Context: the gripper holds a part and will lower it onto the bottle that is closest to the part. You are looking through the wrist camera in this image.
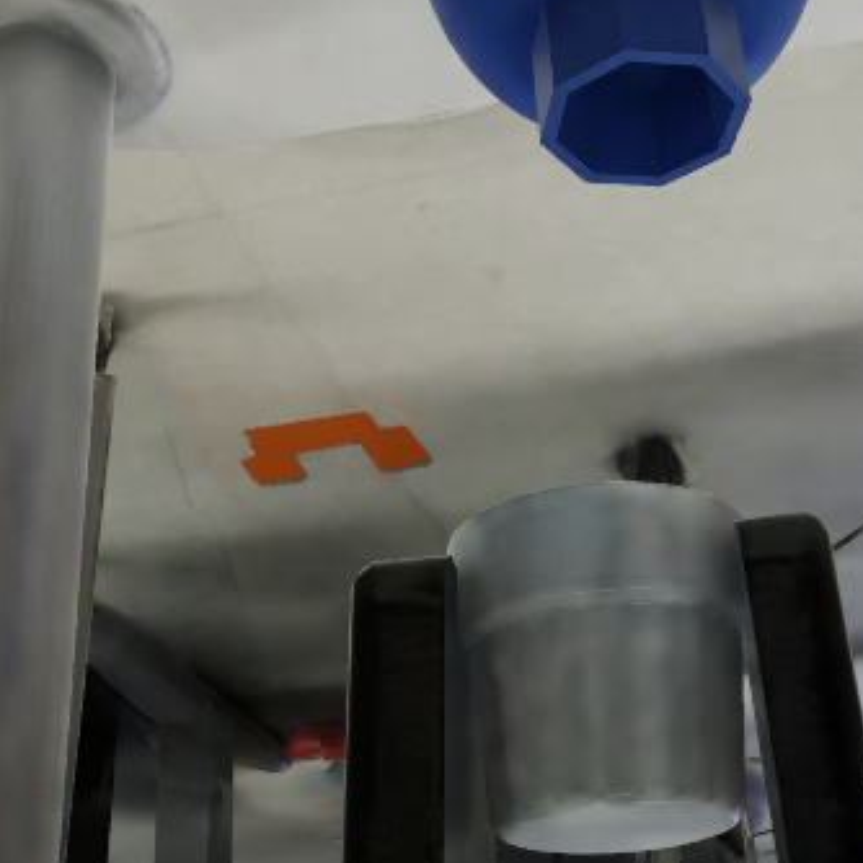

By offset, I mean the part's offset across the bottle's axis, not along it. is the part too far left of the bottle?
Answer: yes

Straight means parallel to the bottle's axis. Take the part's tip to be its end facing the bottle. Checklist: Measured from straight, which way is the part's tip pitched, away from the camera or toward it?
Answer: The tip is pitched 3.5° toward the camera.

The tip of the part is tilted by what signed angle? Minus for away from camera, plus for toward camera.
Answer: +3.5°

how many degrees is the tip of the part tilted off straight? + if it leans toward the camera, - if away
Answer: +3.5°

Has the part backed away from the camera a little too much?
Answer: Yes

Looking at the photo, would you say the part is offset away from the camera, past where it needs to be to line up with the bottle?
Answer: Yes

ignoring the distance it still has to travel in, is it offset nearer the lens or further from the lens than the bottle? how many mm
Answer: further from the lens, 5.2 mm
